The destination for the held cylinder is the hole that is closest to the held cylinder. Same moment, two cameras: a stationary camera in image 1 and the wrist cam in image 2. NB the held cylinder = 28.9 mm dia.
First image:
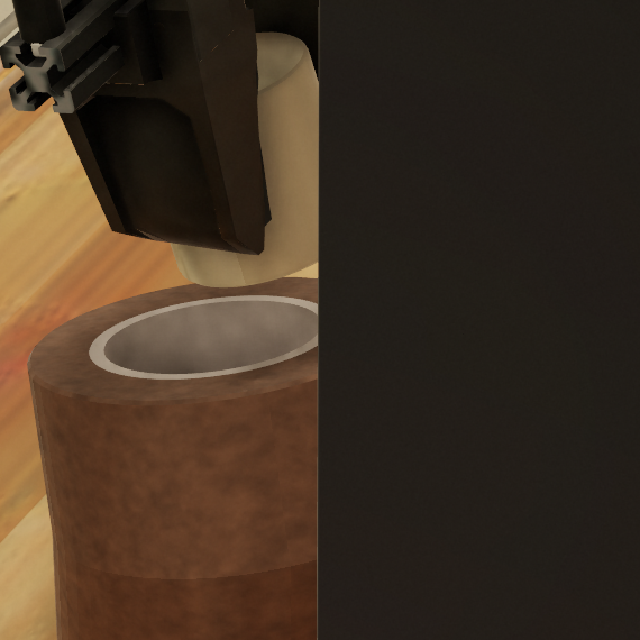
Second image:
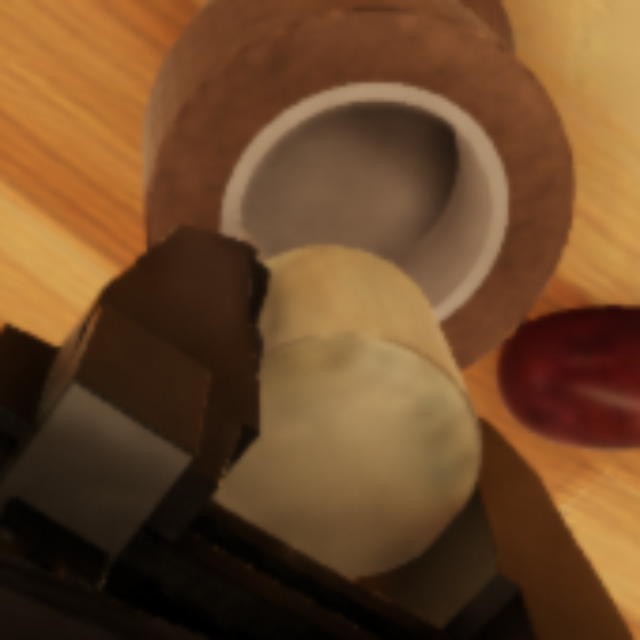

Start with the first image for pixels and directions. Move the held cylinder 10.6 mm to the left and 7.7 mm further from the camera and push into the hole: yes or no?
No. Swing the held cylinder's rear end 9° to the right and 6° further from the camera, pivoting on its leading end. Then make that move, and push it straight in.
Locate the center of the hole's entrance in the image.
(212, 336)
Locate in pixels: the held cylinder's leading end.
(269, 244)
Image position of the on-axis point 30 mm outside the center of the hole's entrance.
(187, 153)
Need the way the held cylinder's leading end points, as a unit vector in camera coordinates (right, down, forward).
[0.28, 0.86, 0.42]
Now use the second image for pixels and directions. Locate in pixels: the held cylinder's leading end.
(324, 354)
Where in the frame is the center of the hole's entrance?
(367, 221)
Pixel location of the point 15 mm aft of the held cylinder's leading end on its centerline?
(332, 404)
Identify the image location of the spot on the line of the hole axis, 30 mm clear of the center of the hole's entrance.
(418, 336)
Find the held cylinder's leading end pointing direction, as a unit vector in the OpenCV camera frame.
[-0.07, -0.15, 0.99]
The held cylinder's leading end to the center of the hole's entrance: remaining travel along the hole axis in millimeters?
16.0 mm
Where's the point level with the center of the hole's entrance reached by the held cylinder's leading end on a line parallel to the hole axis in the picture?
(306, 292)
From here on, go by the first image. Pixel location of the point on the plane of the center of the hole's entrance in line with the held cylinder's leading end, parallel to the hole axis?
(282, 342)
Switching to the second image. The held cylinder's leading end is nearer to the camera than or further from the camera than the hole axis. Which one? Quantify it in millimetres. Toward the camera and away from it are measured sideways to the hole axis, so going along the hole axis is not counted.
7.0 mm further
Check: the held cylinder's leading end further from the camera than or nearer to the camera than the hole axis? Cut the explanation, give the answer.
further
